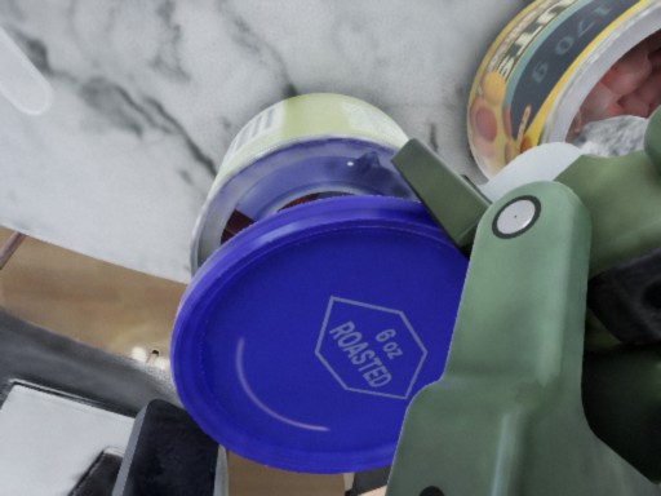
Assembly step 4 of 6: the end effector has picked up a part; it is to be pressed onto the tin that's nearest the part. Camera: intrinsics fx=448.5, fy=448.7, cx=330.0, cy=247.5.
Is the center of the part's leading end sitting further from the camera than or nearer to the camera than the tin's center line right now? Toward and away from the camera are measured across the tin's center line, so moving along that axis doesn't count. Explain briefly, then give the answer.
Leading end at (349, 348), tin at (331, 270)
Gap along the axis ≈ 29.6 mm
Pushed straight on, it lands at (337, 283)
Its miss has a component of 12.9 px further from the camera
Scale that way ≈ 2.66 px/mm
Offset = 12.9 / 2.66 = 4.8 mm
=> Further

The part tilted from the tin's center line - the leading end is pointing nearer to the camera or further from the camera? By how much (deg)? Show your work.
If it were straight, the part would be seen about 43° from end-on
It's seen about 45° from end-on
Its rear end leans 45 - 43 = 2° further from the camera, so its leading end points nearer to the camera
=> Nearer, 2°
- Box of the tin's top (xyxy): [188, 134, 466, 371]
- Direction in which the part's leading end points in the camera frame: [-0.11, -0.53, 0.84]
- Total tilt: 2°
